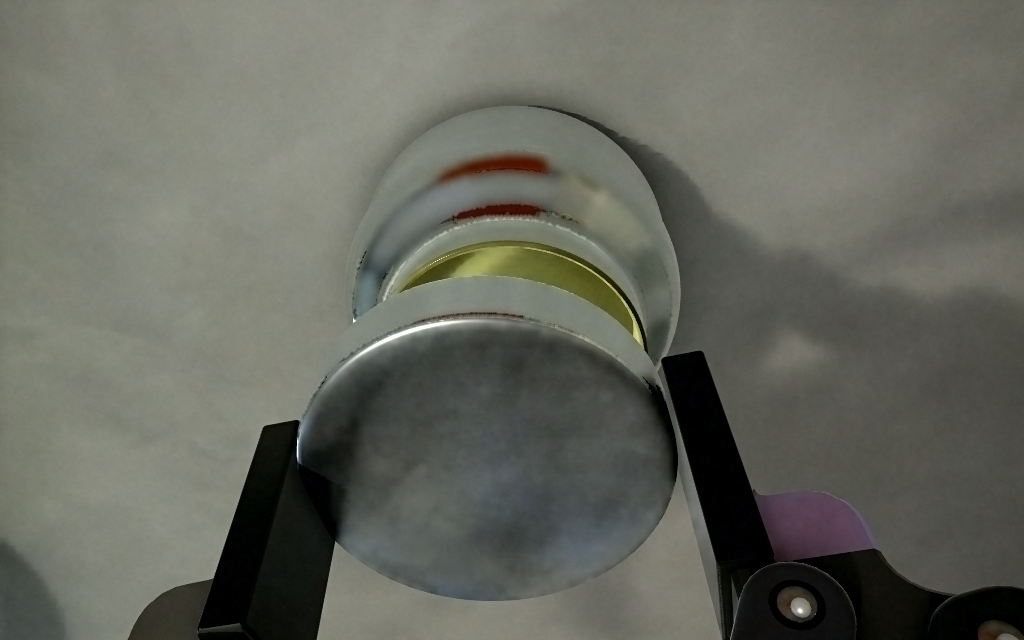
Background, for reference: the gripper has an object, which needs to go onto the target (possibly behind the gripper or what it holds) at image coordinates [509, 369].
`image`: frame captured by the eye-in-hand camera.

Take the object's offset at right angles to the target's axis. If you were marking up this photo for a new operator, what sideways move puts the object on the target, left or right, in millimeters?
Right, 3 mm
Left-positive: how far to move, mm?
-3 mm
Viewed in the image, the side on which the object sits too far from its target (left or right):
Left
